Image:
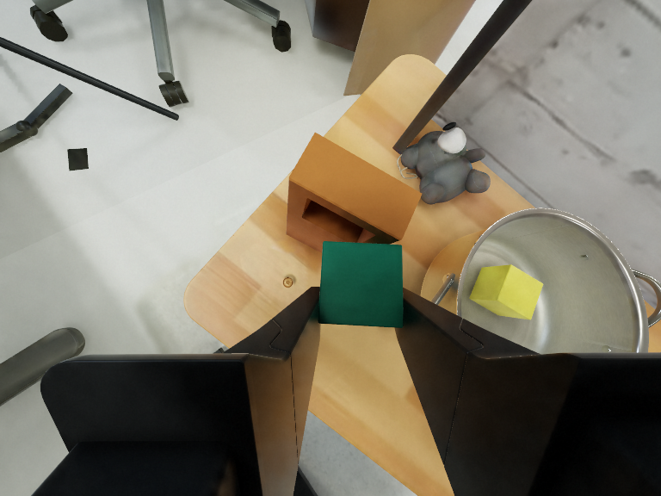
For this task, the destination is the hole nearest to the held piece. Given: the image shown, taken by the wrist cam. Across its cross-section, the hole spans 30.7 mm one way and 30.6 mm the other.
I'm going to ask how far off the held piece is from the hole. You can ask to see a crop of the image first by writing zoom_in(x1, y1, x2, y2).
zoom_in(260, 110, 550, 400)
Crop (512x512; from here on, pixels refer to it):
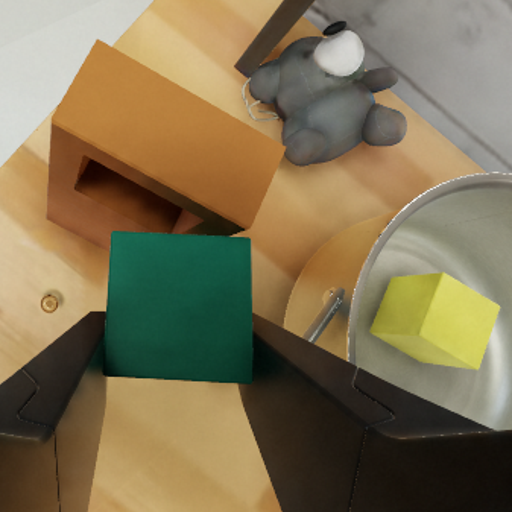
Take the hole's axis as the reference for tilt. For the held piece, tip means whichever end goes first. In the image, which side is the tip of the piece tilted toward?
Left
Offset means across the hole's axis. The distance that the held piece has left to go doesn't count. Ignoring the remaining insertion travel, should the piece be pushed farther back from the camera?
Yes.
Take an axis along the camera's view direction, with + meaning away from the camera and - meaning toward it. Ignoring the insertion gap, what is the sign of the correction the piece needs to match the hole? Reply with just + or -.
+
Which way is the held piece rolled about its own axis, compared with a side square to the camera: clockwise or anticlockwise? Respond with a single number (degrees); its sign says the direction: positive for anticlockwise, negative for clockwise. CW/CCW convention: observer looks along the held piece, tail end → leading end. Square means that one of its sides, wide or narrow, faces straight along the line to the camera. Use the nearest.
-5
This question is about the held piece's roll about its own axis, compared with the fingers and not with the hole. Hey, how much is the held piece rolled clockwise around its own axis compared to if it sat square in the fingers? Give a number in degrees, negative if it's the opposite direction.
0
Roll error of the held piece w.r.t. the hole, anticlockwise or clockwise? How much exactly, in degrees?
12° anticlockwise
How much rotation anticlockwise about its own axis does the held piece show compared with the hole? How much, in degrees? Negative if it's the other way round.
+12
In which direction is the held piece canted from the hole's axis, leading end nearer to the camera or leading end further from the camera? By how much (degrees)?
2° further
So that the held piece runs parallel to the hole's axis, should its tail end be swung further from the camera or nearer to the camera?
Further
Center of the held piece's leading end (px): (174, 248)
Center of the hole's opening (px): (131, 203)
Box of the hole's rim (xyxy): [73, 154, 205, 239]
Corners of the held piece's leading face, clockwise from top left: (111, 229), (252, 236), (223, 263), (114, 258)
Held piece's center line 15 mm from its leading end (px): (172, 312)
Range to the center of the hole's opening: 11.5 cm
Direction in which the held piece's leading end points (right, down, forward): [0.05, -0.97, 0.24]
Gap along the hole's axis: 7.1 mm
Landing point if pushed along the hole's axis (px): (186, 223)
